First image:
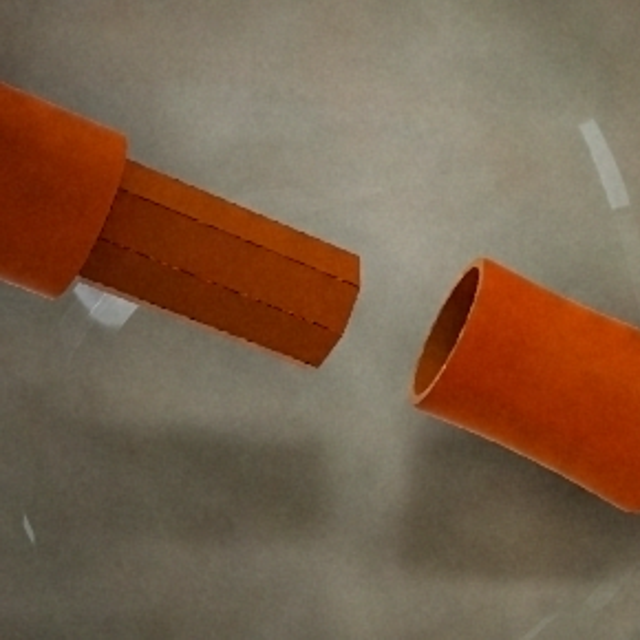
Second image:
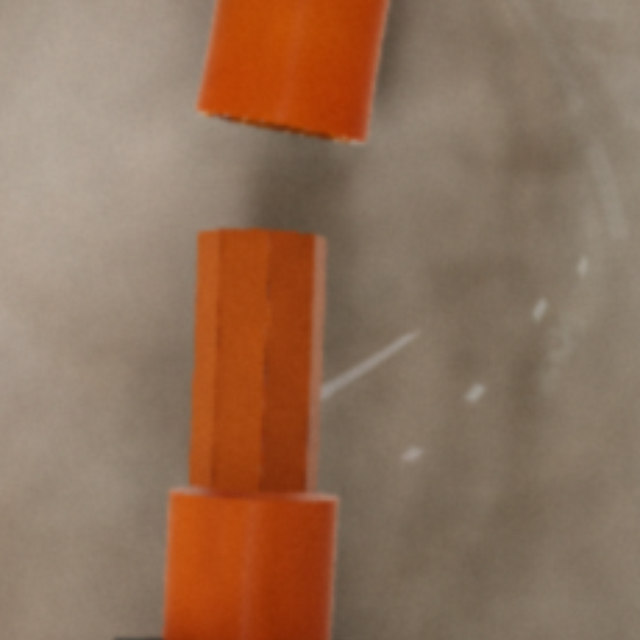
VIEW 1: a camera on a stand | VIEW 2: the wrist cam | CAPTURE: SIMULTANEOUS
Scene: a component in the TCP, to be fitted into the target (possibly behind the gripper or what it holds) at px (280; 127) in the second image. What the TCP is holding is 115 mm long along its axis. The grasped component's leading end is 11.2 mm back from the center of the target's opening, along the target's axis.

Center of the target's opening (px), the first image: (446, 330)
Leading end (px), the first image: (330, 312)
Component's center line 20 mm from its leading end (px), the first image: (153, 241)
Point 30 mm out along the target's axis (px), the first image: (180, 208)
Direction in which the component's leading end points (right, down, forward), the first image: [0.80, 0.37, 0.46]
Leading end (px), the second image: (262, 235)
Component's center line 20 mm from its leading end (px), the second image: (256, 426)
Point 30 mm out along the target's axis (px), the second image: (228, 416)
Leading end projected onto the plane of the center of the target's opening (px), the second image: (281, 129)
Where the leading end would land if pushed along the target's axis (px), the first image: (426, 355)

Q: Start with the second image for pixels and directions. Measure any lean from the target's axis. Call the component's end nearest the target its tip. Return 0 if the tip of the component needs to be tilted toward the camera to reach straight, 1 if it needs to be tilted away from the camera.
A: 0

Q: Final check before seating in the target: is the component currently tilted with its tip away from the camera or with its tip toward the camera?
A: It is tilted with its tip 7° away from the camera.

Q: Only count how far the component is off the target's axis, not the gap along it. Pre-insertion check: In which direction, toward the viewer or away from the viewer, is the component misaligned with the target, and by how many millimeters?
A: Away from the viewer, 5.2 mm

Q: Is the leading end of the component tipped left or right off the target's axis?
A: Left

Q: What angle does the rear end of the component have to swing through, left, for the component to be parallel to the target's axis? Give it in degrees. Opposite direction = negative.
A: 9
